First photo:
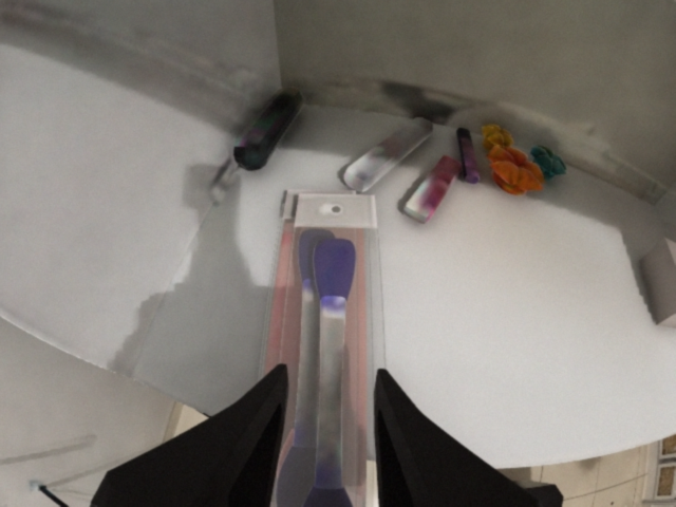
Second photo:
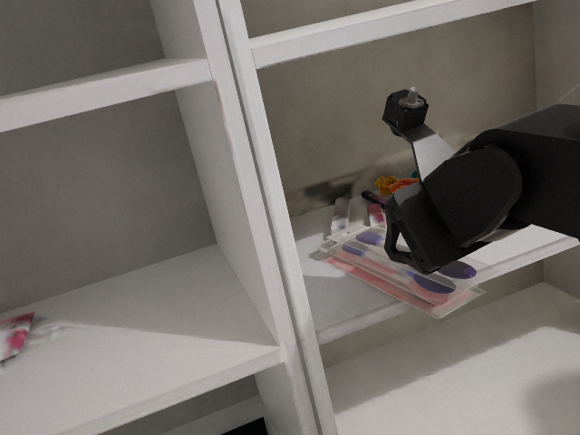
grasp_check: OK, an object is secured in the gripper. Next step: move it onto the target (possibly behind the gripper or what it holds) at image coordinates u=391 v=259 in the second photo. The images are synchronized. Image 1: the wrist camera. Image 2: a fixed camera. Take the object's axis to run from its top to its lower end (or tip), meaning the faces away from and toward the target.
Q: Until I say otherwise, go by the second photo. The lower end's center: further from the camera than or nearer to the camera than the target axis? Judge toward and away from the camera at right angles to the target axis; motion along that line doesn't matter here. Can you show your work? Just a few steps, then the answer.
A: The second photo: lower end at [399, 253], target at [391, 259]
The first photo: lower end at [331, 364], target at [308, 363]
Let g be the gap along the axis, d the offset away from the second photo's camera, and s the offset to the right in the second photo
s ≈ 8.5 mm
In the second photo it looks 5.0 mm out along the axis: 0.89 g + 0.45 d = 5.0
In the first photo it looks 8.7 mm across the axis (right is positive): 0.89 d + 0.46 s = 8.7
Solving: g = 2.9 mm, d = 5.4 mm
So: Further

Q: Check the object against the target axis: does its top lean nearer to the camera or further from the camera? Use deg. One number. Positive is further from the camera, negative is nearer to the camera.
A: +1

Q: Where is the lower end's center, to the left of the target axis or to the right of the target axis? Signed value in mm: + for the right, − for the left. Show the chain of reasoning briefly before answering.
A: Lower end at [399, 253], target at [391, 259]
Gap along the axis ≈ 2.9 mm
Pushed straight on, it lands at [399, 255]
Its miss has a component of 8.9 px to the right
Scale that way ≈ 1.05 px/mm
Offset = 8.9 / 1.05 = 8.5 mm
So: +8.5
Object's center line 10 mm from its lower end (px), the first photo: [331, 359]
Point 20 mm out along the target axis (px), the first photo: [303, 352]
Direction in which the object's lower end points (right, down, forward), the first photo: [-0.01, 0.56, 0.83]
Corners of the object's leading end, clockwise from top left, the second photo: [326, 238], [357, 224], [496, 272], [458, 293]
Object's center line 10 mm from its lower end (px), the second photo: [397, 243]
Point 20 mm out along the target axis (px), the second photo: [388, 240]
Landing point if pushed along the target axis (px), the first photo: [331, 365]

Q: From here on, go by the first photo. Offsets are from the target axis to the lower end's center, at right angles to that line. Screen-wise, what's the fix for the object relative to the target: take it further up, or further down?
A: Take it further up on the screen.

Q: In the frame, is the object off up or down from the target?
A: down

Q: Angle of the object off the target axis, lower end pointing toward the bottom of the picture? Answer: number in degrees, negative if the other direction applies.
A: +1

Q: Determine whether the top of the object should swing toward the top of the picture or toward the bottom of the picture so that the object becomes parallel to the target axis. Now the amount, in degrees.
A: Down, 1 degree
